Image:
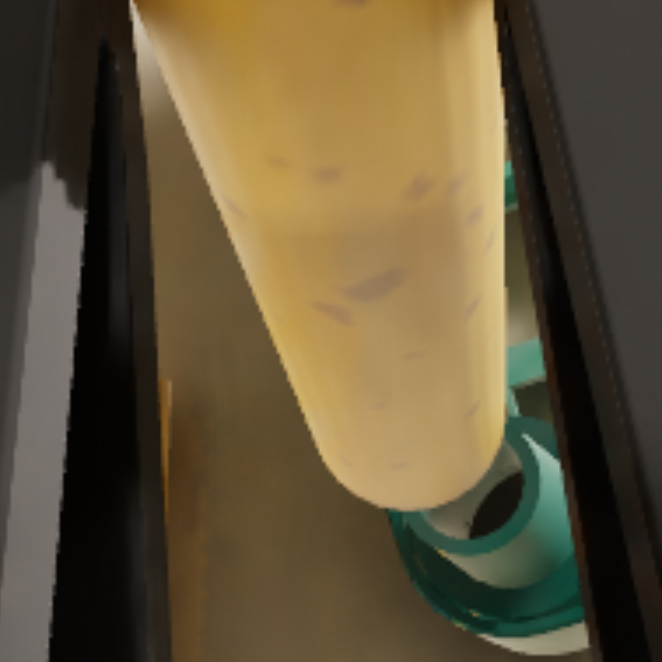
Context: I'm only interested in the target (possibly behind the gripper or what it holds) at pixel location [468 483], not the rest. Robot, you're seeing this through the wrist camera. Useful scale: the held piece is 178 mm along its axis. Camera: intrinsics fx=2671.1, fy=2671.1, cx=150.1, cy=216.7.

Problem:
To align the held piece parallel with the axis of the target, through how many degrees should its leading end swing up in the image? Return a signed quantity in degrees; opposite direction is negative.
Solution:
-1.5

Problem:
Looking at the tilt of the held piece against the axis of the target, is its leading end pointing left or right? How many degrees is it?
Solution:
Left, 11.7°

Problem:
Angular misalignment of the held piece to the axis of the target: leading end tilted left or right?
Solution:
Left

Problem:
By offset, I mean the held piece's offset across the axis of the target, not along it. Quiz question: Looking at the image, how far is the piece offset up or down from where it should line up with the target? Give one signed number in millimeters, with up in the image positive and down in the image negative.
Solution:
+4.6 mm

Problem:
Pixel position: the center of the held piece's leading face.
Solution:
(408, 414)

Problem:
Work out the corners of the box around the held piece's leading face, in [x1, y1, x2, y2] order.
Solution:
[312, 320, 505, 510]

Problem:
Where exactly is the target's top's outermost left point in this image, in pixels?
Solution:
(396, 487)

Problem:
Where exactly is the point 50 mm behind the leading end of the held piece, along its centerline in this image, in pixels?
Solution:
(386, 309)

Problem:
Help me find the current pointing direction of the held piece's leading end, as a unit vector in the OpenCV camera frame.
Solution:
[0.13, 0.25, 0.96]

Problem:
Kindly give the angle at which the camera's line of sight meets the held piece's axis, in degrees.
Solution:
10.3°

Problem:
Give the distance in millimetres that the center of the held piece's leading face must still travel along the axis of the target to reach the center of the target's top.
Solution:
15.1 mm

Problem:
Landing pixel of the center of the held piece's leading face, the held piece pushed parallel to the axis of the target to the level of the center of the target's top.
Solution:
(442, 442)
